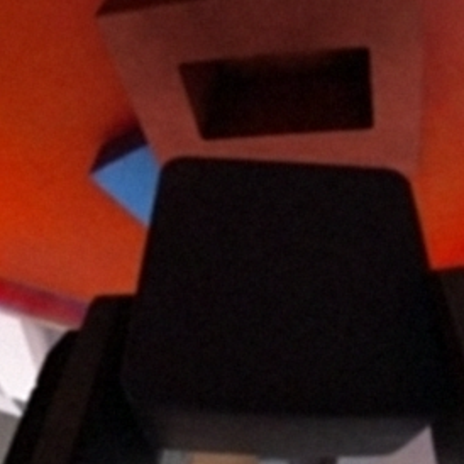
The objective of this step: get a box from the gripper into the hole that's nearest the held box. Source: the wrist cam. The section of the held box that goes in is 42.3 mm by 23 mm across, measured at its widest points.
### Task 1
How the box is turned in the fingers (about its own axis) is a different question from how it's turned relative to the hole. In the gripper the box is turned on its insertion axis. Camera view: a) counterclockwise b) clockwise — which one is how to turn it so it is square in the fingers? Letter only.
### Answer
a
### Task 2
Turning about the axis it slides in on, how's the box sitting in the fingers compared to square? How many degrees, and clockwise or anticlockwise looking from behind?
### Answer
13.5 degrees clockwise
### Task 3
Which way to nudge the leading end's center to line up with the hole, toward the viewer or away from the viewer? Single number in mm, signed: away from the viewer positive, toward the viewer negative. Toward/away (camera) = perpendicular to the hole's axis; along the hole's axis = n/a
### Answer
2.3
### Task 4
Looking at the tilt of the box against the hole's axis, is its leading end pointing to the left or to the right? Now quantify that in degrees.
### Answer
4.9° left
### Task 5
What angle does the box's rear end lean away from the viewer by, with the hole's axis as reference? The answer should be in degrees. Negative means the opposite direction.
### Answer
-1.2
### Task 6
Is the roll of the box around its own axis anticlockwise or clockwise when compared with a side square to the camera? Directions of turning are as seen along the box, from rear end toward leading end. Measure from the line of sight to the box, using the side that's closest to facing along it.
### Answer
clockwise
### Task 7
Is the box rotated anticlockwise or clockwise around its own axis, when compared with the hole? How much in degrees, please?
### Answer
14.7° clockwise
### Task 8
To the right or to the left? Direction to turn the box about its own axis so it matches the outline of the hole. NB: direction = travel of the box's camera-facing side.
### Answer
left
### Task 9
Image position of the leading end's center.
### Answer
[281, 202]
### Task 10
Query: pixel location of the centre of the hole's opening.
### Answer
[278, 96]
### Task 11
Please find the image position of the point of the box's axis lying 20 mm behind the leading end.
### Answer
[282, 298]
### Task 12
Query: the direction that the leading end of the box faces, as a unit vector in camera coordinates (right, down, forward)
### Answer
[0.01, -0.74, 0.68]
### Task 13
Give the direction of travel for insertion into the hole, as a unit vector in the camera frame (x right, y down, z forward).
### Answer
[0.10, -0.74, 0.66]
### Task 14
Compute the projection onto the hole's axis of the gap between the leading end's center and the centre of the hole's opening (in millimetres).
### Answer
33.7
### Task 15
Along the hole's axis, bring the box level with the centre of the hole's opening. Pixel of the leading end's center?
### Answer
[291, 90]
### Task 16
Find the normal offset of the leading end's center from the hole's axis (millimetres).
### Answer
3.6
